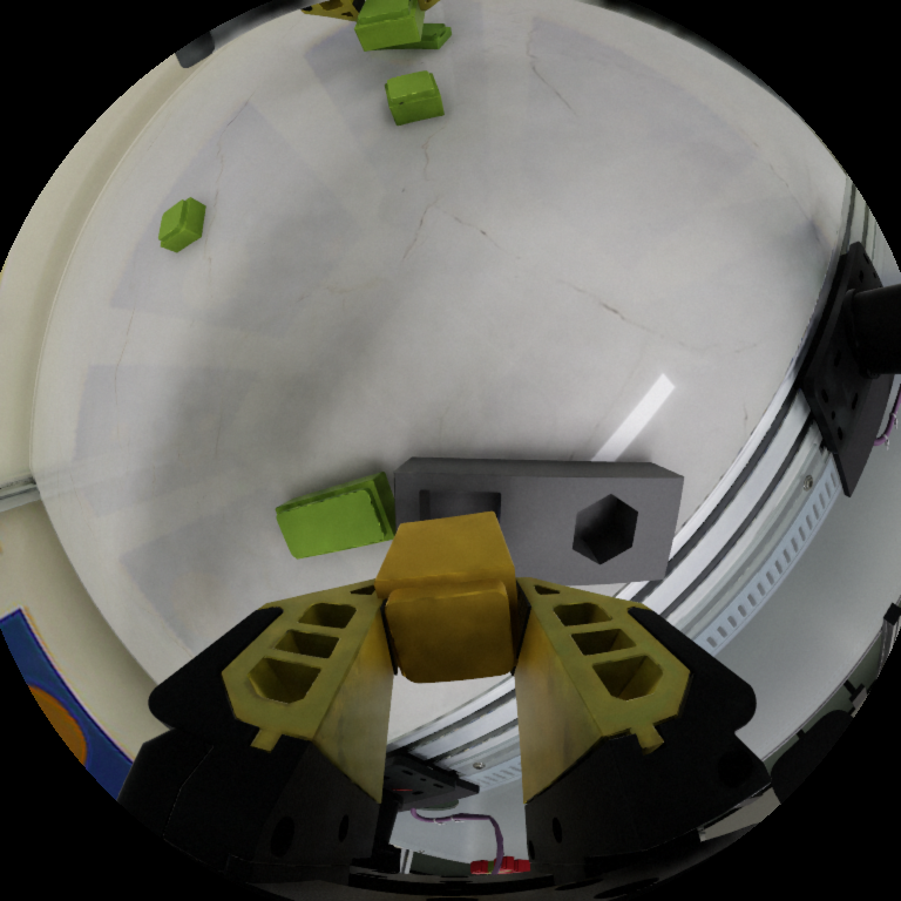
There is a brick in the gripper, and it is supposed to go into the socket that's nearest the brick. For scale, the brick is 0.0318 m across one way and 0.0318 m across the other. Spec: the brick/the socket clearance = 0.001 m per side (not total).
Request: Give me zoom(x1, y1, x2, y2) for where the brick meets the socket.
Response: zoom(350, 450, 630, 730)
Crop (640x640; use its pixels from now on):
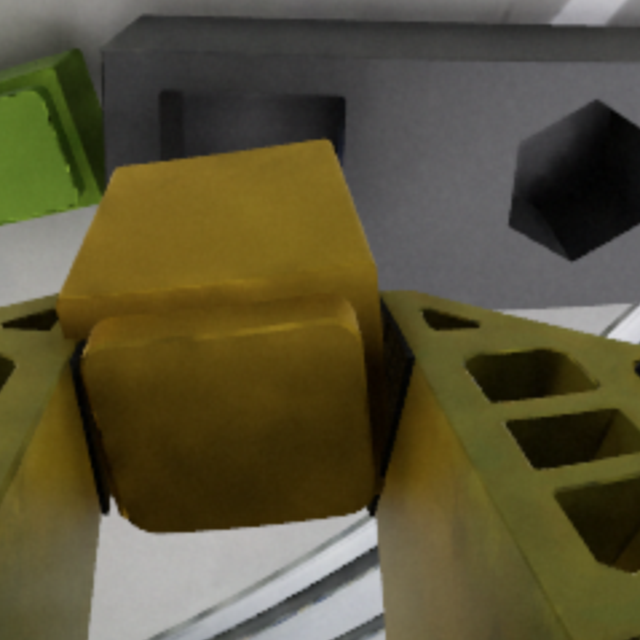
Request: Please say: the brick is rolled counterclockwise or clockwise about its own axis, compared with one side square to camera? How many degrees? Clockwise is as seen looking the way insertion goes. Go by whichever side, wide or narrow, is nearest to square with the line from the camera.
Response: Counterclockwise, 9°
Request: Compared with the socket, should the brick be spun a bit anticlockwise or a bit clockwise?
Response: clockwise
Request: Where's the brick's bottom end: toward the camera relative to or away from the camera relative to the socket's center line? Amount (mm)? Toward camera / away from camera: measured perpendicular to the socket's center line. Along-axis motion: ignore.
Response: Toward, 0.6 mm
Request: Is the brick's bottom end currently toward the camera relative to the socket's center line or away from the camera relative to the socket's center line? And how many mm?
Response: Toward, 0.6 mm
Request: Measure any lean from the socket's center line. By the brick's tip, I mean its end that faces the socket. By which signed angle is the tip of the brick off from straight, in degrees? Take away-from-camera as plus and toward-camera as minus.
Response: +2°
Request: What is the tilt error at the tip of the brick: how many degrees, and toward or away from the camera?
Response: 2° away from the camera
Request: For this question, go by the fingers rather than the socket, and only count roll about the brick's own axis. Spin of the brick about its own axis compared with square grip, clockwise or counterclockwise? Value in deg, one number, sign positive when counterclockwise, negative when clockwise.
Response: +10
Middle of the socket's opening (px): (250, 180)
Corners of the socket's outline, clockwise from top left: (158, 89), (346, 95), (337, 264), (162, 255)
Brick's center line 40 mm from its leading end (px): (235, 421)
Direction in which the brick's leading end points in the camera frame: [0.01, -0.13, 0.99]
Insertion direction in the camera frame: [0.11, -0.15, 0.98]
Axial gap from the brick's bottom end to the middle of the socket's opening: 29.2 mm
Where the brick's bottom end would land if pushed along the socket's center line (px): (253, 178)
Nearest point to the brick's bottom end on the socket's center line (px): (234, 254)
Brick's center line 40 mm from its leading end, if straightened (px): (198, 426)
